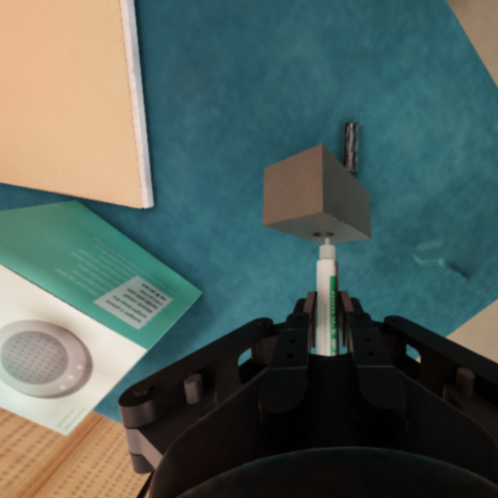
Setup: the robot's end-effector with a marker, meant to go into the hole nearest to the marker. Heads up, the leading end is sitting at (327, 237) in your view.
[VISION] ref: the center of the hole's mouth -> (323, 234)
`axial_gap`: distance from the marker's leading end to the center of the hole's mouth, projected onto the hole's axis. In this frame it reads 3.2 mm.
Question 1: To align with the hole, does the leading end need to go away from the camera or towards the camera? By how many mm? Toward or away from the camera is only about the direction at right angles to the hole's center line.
Unclear from this view: probably between 7 mm towards and 6 mm away. A closer look or another angle would help.
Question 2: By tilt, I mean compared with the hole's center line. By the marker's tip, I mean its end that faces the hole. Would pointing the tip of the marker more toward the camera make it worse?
No
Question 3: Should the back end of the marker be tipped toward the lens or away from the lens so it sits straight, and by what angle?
Away from the lens, 5°
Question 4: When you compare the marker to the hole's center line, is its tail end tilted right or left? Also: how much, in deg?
0°
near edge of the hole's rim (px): (323, 231)
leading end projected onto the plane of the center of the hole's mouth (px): (327, 233)
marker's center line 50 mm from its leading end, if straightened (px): (328, 302)
